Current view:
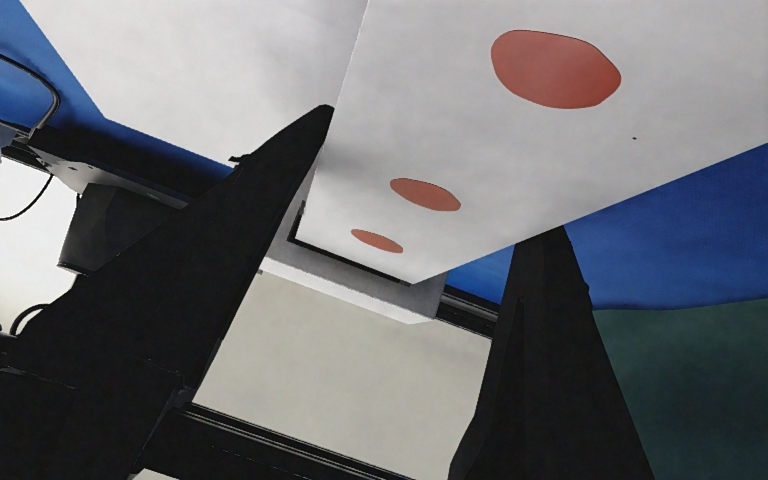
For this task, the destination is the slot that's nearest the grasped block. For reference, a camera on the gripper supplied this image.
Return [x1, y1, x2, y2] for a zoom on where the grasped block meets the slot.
[250, 0, 670, 420]
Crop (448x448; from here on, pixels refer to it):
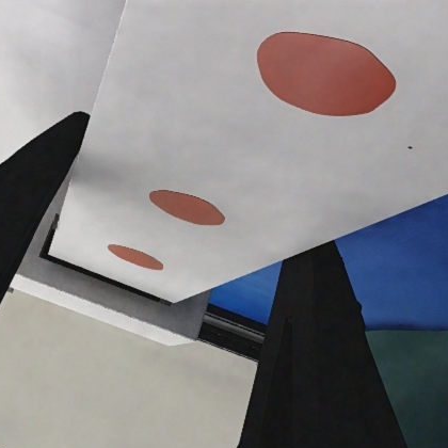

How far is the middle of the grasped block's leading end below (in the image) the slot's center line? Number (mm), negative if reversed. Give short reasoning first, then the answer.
Leading end at (118, 260), slot at (113, 260)
Gap along the axis ≈ 5.3 mm
Pushed straight in, it lands at (116, 263)
Its miss has a component of 2.6 px down in the image
Scale that way ≈ 2.39 px/mm
Offset = 2.6 / 2.39 = 1.1 mm
So: 1.1

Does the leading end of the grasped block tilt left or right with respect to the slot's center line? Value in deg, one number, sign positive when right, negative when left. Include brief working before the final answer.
Leading end at (118, 260)
50 mm back along its center line: (145, 234)
If it were straight, that would be at (144, 233)
The difference has a component of 0.6 px right
At about 3.04 px/mm, that's 0.6 / 3.04 = 0.2 mm
Its tail end leans asin(0.2 / 50) = 0° that way
So: 0

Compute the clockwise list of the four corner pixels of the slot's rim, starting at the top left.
(55, 213), (184, 263), (170, 306), (38, 256)

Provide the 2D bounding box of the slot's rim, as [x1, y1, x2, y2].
[38, 213, 184, 306]

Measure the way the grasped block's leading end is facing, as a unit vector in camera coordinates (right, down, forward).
[-0.21, 0.18, 0.96]

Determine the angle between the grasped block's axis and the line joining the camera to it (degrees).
14
